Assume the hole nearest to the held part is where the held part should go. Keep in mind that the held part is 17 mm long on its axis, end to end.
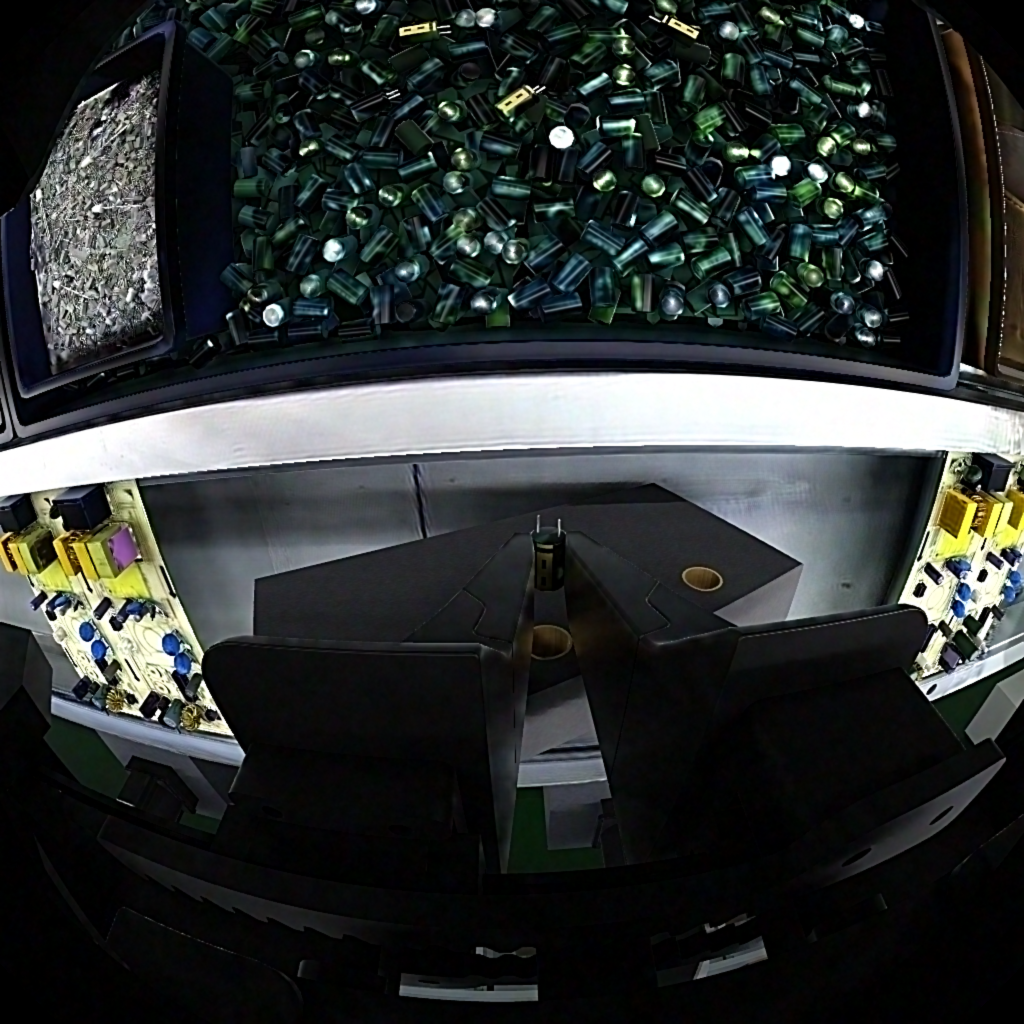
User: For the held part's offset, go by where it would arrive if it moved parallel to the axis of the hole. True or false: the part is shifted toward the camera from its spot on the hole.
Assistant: False
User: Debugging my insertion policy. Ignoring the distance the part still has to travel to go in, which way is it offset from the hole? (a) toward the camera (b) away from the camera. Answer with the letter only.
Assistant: b
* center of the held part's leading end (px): [547, 583]
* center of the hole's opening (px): [546, 641]
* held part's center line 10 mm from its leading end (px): [548, 546]
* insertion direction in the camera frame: [0.03, 0.90, 0.44]
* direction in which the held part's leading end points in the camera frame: [0.02, 0.90, 0.43]
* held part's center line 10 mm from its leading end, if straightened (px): [548, 546]
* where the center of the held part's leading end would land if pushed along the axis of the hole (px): [546, 630]
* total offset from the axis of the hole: 4 mm
